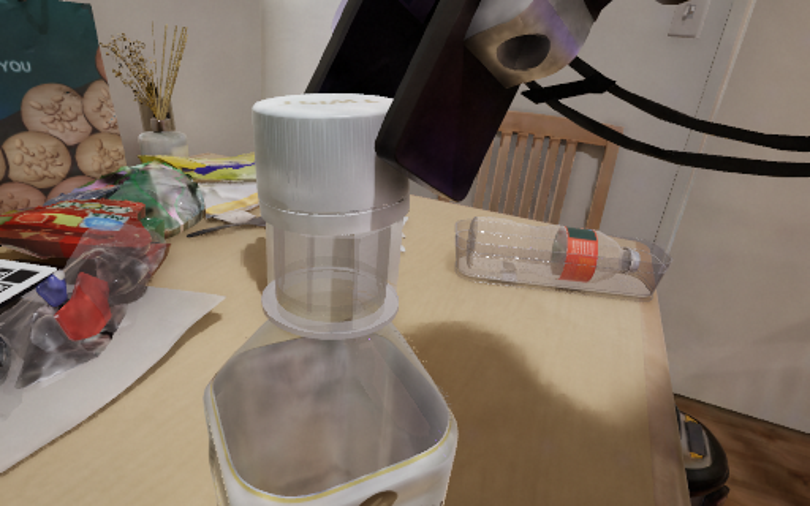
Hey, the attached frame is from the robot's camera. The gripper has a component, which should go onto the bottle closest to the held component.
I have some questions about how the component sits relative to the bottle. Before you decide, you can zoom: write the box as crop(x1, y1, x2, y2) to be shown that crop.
crop(230, 30, 470, 270)
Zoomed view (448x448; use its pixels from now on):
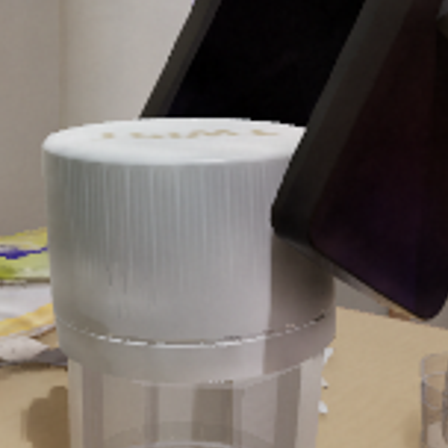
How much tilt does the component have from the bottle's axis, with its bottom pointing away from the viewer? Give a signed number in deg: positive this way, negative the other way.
1
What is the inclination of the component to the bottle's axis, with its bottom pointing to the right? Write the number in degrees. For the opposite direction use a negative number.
5
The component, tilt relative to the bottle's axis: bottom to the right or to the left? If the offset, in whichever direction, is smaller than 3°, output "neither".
right
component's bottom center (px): x=199, y=328
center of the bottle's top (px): x=193, y=348
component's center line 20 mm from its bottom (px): x=188, y=150
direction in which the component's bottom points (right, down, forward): [-0.01, 0.90, 0.43]
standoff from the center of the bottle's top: 3.1 mm
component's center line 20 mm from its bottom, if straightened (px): x=204, y=150
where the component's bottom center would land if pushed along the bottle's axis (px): x=198, y=353
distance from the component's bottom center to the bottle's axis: 1.7 mm
